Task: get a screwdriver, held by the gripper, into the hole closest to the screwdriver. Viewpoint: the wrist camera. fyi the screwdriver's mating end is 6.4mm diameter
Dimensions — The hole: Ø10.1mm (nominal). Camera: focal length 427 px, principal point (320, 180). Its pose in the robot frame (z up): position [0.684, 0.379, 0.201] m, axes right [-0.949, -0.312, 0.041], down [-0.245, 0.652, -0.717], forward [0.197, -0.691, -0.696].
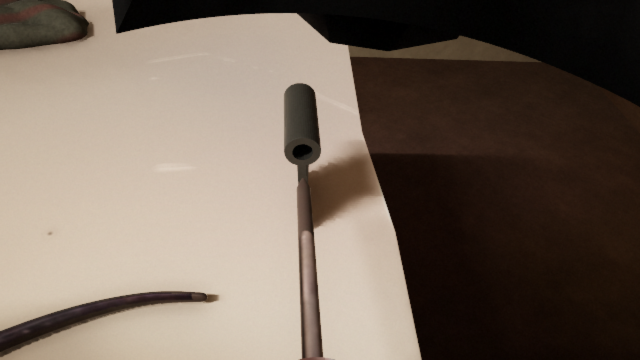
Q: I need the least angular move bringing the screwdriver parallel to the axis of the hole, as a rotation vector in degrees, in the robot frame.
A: [-8, -3, 0]
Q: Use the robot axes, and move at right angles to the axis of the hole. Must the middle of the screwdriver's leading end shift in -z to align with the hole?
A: No
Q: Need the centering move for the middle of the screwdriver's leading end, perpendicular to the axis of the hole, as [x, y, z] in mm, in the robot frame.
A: [-0.3, -0.1, 4.1]
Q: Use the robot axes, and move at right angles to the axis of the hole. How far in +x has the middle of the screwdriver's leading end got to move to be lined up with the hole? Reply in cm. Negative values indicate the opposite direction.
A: -0.03
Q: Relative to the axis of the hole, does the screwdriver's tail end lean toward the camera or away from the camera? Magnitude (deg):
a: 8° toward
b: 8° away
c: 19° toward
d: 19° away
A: a
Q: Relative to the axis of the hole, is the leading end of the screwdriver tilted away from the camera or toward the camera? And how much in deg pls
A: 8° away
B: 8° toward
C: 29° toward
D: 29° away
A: A
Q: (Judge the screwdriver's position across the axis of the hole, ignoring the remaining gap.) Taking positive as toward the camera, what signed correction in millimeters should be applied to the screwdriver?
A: +4.1 mm
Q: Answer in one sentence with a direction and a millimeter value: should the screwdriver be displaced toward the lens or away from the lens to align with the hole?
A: It should be displaced 4.1 mm toward the lens.
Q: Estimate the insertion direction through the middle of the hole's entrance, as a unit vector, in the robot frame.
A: [0.37, -0.93, 0.00]
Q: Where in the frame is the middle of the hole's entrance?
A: (302, 152)
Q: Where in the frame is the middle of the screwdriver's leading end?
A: (303, 179)
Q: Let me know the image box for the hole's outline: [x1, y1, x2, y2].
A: [292, 144, 312, 160]
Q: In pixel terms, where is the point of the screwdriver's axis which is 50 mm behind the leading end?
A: (307, 256)
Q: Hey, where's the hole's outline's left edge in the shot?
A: (292, 152)
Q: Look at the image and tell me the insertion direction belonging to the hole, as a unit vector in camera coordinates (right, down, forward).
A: [-0.06, -0.70, 0.71]
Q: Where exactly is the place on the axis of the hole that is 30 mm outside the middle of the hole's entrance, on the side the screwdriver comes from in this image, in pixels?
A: (305, 196)
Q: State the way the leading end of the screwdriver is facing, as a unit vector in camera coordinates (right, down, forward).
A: [-0.06, -0.59, 0.81]
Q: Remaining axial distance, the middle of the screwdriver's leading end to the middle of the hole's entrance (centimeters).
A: 1.49 cm
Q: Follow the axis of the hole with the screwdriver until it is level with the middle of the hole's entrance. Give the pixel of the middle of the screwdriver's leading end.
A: (301, 158)
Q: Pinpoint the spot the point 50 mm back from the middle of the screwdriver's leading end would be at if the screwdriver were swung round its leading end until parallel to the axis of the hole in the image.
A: (307, 268)
